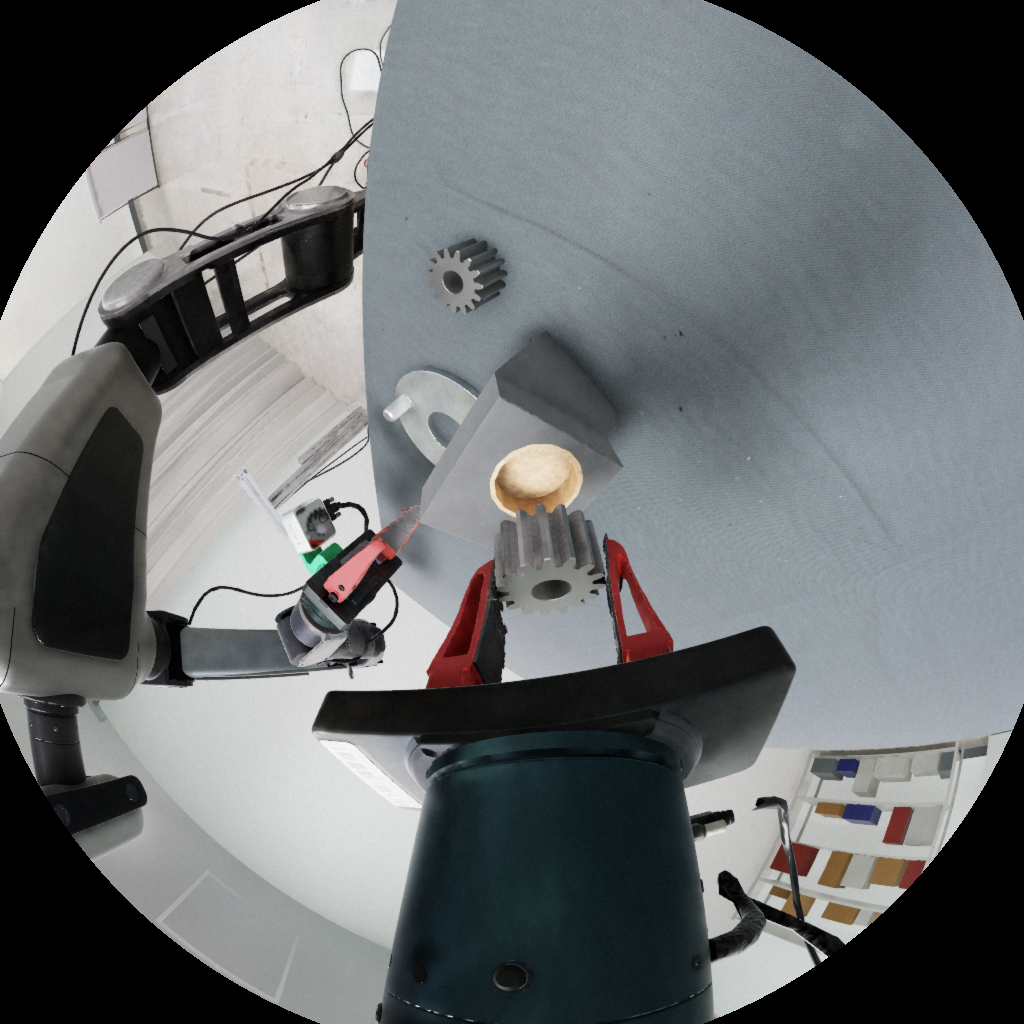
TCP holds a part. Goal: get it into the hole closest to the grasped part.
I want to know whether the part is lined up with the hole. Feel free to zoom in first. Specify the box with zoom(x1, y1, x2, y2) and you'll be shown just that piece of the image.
zoom(410, 380, 680, 650)
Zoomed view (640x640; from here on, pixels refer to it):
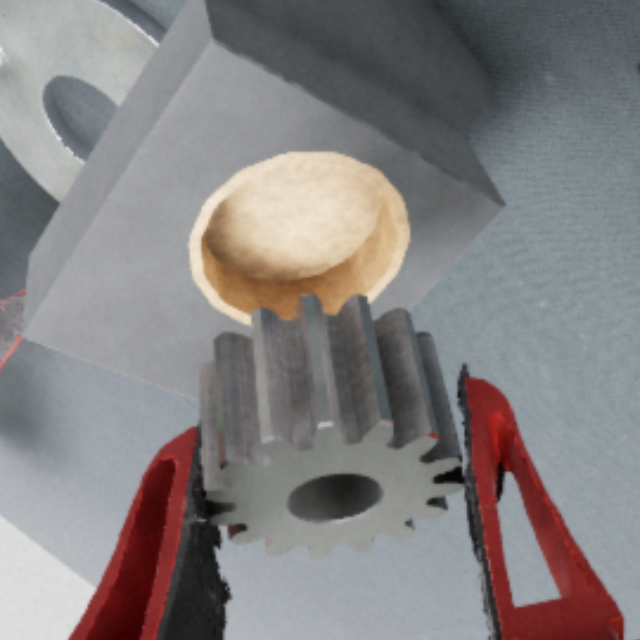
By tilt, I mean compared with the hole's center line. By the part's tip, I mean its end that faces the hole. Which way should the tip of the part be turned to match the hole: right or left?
Left
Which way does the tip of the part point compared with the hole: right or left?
Right
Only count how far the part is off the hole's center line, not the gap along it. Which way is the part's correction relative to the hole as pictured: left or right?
Right
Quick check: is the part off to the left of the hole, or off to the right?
It's off to the left.
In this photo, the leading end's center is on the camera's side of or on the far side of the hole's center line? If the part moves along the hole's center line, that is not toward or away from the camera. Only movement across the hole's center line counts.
Camera's side
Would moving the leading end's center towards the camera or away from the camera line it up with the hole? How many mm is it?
7.8 mm away
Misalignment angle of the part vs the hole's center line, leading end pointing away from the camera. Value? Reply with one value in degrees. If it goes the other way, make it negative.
-5
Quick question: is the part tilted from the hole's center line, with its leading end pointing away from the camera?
No
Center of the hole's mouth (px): (301, 247)
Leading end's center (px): (318, 374)
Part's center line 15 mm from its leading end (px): (328, 444)
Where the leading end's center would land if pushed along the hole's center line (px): (280, 223)
